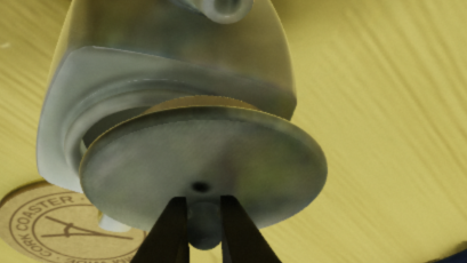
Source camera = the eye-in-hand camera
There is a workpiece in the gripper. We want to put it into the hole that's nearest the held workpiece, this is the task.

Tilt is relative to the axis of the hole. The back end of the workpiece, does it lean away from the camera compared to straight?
Yes

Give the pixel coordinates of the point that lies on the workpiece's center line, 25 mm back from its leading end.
[204, 240]

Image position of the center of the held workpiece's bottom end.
[201, 141]

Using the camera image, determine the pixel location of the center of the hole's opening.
[158, 160]

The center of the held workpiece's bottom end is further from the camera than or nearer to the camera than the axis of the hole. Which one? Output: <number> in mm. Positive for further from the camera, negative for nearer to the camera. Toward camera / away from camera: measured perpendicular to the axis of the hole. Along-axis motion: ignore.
-11.4

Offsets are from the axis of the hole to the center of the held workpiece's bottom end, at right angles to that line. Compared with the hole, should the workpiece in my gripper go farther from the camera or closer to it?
It should go farther from the camera.

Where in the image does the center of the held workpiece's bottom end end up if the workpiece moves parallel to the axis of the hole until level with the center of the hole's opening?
[201, 132]

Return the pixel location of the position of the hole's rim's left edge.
[78, 160]

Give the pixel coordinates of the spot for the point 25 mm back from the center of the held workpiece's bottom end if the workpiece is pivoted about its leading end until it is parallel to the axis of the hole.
[205, 235]

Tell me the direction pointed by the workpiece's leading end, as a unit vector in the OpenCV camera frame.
[-0.01, -0.80, 0.60]

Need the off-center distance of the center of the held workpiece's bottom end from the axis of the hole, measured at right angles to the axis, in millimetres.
15.7 mm
